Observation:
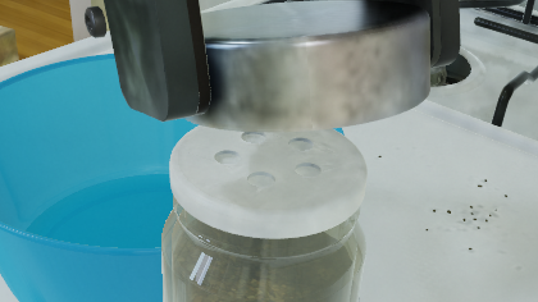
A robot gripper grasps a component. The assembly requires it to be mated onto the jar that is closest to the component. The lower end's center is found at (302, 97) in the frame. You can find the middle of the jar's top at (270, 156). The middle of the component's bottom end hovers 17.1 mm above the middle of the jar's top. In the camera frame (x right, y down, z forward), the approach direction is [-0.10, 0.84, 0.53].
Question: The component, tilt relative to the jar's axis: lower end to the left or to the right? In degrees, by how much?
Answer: Right, 9 degrees
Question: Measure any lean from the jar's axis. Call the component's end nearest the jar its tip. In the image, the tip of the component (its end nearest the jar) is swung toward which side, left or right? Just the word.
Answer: right
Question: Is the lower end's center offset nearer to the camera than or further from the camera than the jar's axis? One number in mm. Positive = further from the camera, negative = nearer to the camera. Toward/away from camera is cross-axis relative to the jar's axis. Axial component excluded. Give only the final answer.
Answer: -7.1
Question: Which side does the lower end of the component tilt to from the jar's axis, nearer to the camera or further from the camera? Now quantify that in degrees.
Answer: Nearer, 13 degrees
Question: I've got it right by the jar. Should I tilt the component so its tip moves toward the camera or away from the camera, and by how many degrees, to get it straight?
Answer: Tip away from the camera, 13°
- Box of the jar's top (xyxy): [170, 110, 367, 214]
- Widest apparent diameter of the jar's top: 197 px
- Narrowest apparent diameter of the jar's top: 102 px
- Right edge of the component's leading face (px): (429, 88)
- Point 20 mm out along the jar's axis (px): (276, 62)
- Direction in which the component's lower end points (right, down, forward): [0.05, 0.94, 0.34]
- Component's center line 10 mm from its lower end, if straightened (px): (307, 43)
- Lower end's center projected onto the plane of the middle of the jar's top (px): (295, 178)
